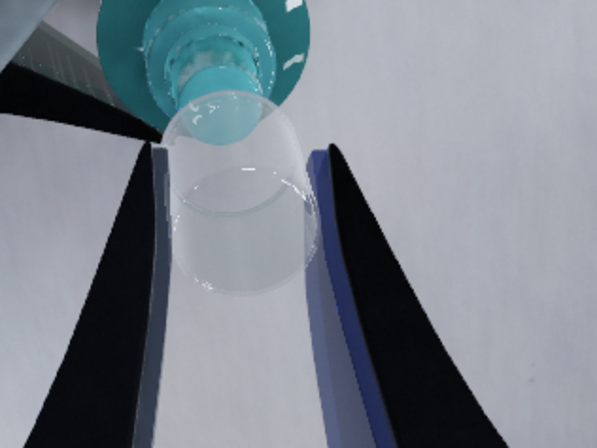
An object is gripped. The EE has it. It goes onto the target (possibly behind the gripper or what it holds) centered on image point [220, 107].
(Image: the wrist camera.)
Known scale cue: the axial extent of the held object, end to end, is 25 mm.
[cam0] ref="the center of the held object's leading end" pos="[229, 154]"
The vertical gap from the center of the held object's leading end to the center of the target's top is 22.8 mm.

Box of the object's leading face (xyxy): [160, 89, 297, 215]
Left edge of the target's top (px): [178, 115]
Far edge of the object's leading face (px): [241, 214]
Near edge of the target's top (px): [212, 66]
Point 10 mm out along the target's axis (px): [224, 127]
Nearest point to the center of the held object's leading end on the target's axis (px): [230, 156]
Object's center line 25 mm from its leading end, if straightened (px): [244, 227]
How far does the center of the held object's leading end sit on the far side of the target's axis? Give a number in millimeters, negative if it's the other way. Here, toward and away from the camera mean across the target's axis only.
-0.4
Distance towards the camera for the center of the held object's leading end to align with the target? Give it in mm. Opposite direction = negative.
-0.4
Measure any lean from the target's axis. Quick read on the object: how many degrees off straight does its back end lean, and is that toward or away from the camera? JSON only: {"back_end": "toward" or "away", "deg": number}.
{"back_end": "away", "deg": 2}
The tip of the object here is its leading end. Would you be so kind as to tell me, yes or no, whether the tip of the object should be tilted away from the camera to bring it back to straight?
Yes
